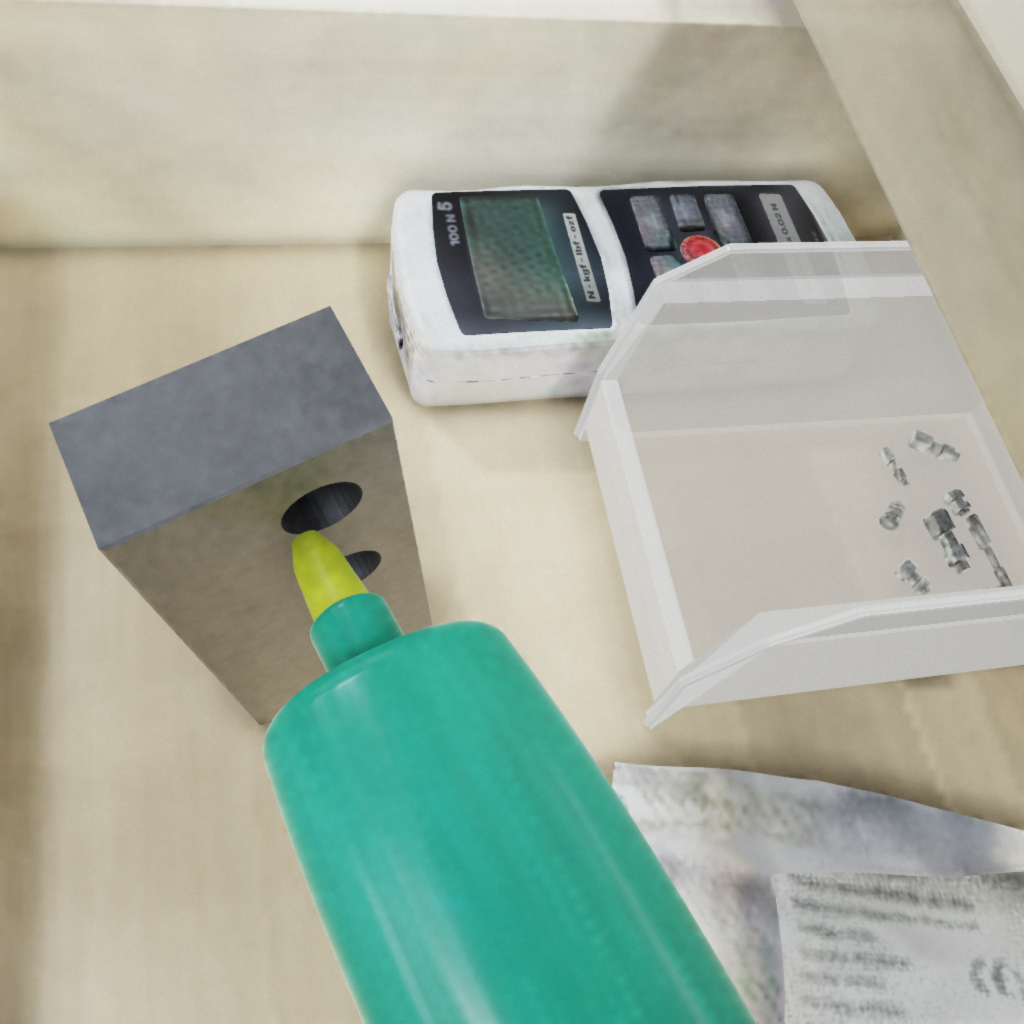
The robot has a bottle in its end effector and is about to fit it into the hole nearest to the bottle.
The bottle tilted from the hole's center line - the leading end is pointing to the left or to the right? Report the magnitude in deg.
left, 2°
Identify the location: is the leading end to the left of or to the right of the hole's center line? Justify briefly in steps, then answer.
Leading end at (305, 538), hole at (322, 508)
Gap along the axis ≈ 2.8 mm
Pushed straight in, it lands at (298, 525)
Its miss has a component of 28.7 px to the left
Scale that way ≈ 5.87 px/mm
Offset = 28.7 / 5.87 = 4.9 mm
Final answer: left
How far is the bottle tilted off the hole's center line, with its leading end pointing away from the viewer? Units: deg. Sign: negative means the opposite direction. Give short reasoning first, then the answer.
If it were straight, the bottle would be seen about 64° from end-on
It's seen about 59° from end-on
Its rear end leans 64 - 59 = 5° toward the viewer, so its leading end points away from the viewer
Final answer: +5
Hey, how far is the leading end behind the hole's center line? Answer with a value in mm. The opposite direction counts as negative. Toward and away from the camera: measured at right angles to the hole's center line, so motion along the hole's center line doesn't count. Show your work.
Leading end at (305, 538), hole at (322, 508)
Gap along the axis ≈ 2.8 mm
Pushed straight in, it lands at (298, 525)
Its miss has a component of 5.5 px away from the viewer
Scale that way ≈ 2.61 px/mm
Offset = 5.5 / 2.61 = 2.1 mm
Final answer: +2.1
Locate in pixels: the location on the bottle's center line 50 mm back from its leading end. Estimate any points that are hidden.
(438, 790)
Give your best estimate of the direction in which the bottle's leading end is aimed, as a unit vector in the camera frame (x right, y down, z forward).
[-0.49, -0.75, 0.44]
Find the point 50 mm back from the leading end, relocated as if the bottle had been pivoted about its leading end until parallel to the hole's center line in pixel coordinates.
(433, 801)
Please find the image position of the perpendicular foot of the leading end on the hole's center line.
(328, 521)
